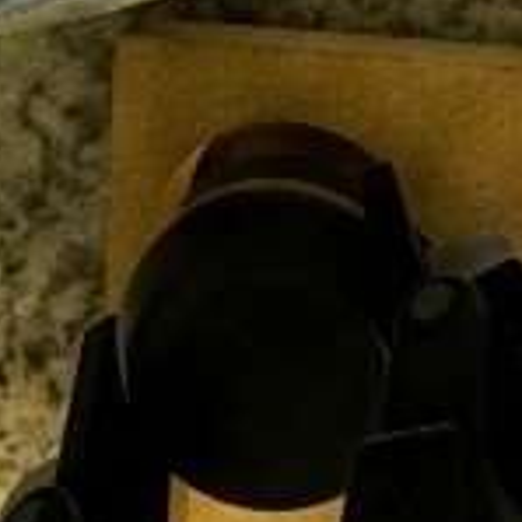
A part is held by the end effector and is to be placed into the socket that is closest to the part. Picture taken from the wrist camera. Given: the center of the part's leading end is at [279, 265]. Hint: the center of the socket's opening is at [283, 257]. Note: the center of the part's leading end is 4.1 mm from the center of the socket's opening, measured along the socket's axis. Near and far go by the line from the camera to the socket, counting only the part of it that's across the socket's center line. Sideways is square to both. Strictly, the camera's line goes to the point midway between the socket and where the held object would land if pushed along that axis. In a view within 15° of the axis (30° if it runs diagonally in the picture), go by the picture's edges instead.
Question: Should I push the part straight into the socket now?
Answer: Not yet. Tilt the part's back end 9 deg left, pivoting on its leading end. Then push it straight in.

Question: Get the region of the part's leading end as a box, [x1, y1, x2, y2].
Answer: [163, 152, 398, 373]

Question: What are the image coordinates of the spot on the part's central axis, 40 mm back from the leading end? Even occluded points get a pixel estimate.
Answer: [266, 381]

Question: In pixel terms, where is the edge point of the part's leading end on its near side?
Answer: [331, 164]

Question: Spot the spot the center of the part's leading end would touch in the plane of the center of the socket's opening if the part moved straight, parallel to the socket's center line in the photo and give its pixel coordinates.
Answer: [283, 258]
